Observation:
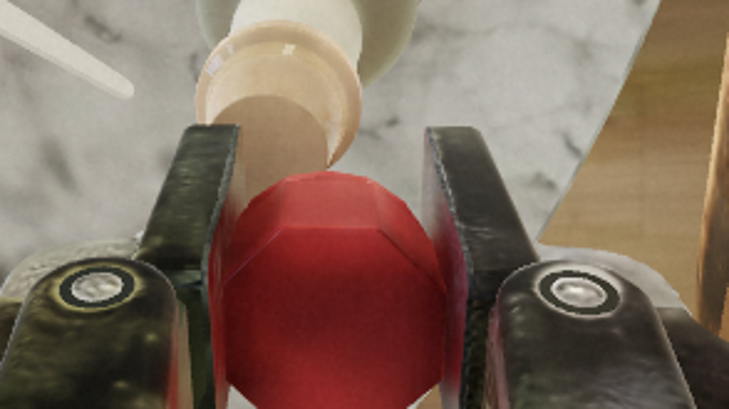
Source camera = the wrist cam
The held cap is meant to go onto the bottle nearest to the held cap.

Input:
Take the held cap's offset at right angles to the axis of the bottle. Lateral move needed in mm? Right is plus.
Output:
-10.0 mm

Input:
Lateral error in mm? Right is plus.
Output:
10.0 mm

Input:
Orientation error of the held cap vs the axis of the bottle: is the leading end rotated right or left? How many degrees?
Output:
Left, 3°

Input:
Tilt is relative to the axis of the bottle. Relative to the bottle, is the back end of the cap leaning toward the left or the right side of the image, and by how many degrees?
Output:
Toward the right side, 3 degrees

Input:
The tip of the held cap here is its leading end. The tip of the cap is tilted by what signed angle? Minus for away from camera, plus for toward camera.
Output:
-5°

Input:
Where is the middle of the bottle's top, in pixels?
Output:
[265, 153]

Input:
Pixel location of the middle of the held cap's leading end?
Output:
[327, 269]

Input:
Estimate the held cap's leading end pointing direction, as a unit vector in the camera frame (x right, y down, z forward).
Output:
[0.04, -0.27, 0.96]

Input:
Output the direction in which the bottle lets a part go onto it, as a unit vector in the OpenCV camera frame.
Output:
[0.10, -0.34, 0.94]

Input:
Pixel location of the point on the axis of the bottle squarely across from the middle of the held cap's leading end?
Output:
[241, 251]

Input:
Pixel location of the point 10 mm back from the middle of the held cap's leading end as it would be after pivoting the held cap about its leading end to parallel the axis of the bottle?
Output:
[323, 317]

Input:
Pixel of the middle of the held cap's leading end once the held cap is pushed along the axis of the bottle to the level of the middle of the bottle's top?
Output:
[336, 168]

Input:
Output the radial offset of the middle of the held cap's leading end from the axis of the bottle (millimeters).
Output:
10.0 mm
